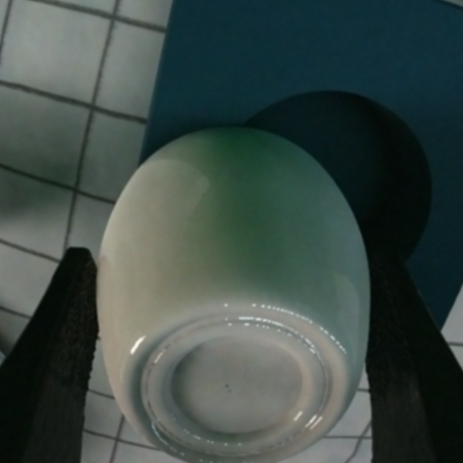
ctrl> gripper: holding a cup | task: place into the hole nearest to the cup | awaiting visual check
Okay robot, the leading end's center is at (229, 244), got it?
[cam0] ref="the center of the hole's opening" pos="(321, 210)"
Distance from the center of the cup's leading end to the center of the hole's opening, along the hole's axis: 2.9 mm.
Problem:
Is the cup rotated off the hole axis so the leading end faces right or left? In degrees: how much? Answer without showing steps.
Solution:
Left, 2°
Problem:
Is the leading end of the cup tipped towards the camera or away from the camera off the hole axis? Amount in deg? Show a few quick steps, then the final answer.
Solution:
If it were straight, the cup would be seen about 26° from end-on
It's seen about 21° from end-on
Its back end leans 26 - 21 = 5° towards the camera, so its leading end points away from the camera
Answer: Away, 5°
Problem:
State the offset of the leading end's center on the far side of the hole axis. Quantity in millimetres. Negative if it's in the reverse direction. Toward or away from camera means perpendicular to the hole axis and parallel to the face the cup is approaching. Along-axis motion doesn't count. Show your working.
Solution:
Leading end at (229, 244), hole at (321, 210)
Gap along the axis ≈ 2.9 mm
Pushed straight in, it lands at (229, 240)
Its miss has a component of 6.1 px away from the camera
Scale that way ≈ 2.8 px/mm
Offset = 6.1 / 2.8 = 2.2 mm
Answer: 2.2
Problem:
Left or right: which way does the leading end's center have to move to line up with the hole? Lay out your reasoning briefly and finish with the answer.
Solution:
Leading end at (229, 244), hole at (321, 210)
Gap along the axis ≈ 2.9 mm
Pushed straight in, it lands at (229, 240)
Its miss has a component of 97.2 px left
Scale that way ≈ 3.12 px/mm
Offset = 97.2 / 3.12 = 31.2 mm
Answer: Right
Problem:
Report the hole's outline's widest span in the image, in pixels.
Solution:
235 px
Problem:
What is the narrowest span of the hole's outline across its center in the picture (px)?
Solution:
211 px
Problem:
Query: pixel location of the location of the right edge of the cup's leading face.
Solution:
(344, 212)
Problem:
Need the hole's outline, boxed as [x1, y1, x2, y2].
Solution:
[203, 90, 431, 309]
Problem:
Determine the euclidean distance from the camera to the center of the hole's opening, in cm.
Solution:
15.6 cm
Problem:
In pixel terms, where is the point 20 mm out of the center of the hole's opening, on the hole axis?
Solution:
(334, 236)
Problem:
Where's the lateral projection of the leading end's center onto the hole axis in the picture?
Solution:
(323, 213)
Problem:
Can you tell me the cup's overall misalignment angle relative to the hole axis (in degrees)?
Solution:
5°
